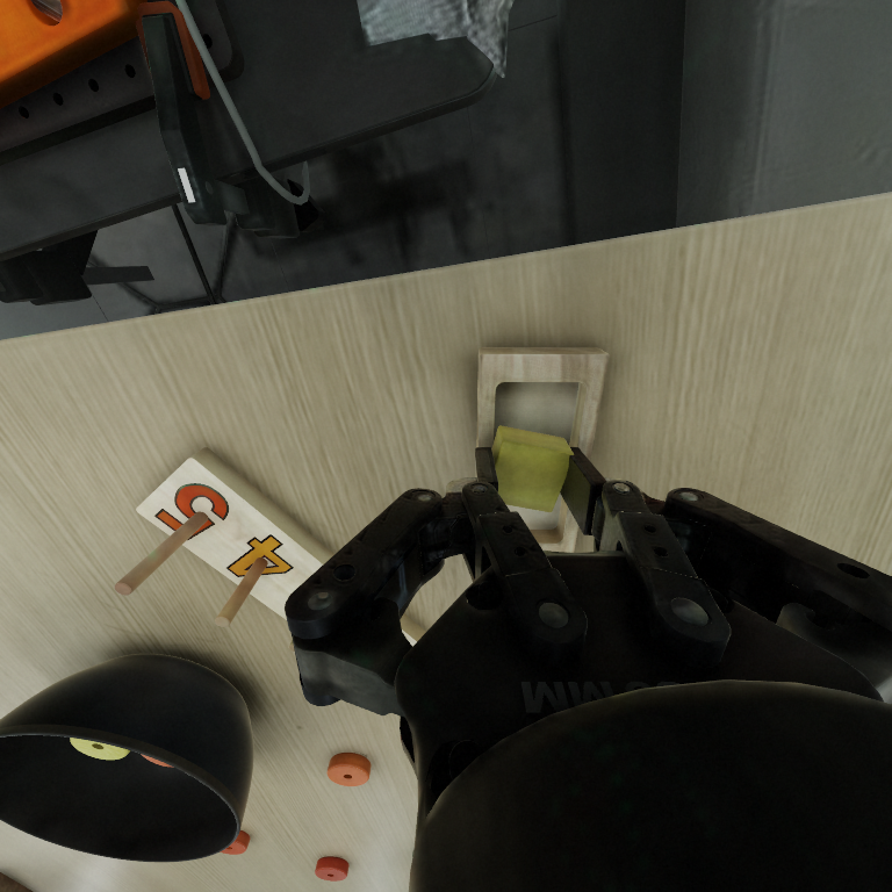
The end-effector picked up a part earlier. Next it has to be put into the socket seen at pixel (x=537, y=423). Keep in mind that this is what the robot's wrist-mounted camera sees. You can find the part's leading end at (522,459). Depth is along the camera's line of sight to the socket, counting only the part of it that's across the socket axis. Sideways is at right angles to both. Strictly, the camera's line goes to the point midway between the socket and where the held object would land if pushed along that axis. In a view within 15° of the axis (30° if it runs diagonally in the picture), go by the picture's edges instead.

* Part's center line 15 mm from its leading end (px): (527,476)
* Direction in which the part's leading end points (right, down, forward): [0.03, -0.44, 0.90]
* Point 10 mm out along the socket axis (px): (541,432)
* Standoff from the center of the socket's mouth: 3.0 mm
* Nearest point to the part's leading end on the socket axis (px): (538,426)
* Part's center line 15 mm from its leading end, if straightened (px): (527,476)
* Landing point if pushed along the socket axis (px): (521,456)

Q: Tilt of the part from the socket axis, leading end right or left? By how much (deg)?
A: 0°

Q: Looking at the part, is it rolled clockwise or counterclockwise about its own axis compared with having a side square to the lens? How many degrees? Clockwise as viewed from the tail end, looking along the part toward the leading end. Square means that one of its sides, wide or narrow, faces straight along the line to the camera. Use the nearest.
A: Clockwise, 32°

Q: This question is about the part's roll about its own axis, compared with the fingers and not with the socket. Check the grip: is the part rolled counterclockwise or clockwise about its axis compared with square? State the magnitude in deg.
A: Clockwise, 12°

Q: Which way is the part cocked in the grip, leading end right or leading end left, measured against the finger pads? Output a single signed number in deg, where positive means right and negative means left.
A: 0

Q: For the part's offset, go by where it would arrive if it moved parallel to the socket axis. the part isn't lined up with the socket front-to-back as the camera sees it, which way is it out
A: back, away from the camera

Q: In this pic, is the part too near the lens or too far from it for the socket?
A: Too far

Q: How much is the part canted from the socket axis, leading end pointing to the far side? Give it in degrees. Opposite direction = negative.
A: 0

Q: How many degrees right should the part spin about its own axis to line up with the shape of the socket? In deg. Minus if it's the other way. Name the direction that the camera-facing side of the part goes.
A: -11

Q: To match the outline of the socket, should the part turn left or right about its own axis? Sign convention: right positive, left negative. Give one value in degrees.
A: -11
